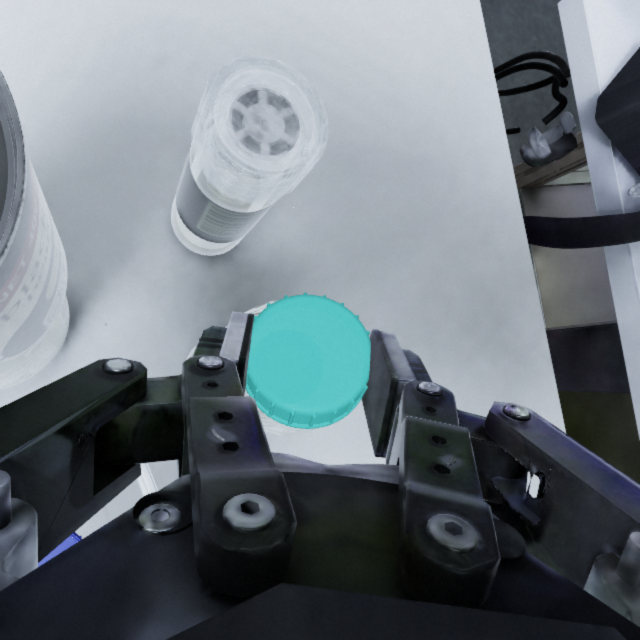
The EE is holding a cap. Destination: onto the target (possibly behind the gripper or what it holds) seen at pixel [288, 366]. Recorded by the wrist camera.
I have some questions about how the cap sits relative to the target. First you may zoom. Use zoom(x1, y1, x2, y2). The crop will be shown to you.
zoom(140, 220, 430, 510)
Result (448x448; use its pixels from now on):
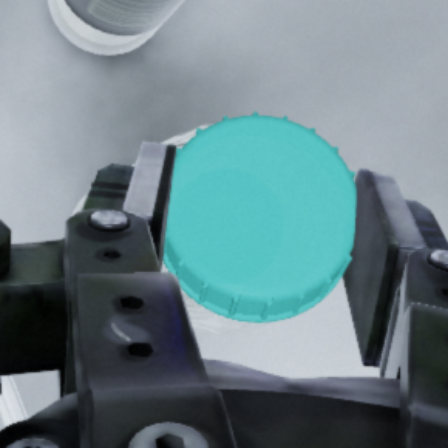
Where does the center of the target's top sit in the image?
(229, 226)
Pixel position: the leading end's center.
(255, 223)
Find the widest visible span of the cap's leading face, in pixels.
200 px
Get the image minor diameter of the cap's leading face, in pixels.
187 px
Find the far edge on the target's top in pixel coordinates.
(327, 217)
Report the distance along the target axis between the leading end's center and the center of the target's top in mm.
19.3 mm
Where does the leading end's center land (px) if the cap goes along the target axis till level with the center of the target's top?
(227, 225)
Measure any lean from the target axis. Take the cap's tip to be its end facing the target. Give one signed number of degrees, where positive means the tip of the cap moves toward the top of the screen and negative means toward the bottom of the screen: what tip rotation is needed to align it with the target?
20
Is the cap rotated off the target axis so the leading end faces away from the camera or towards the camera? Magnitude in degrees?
Away, 10°
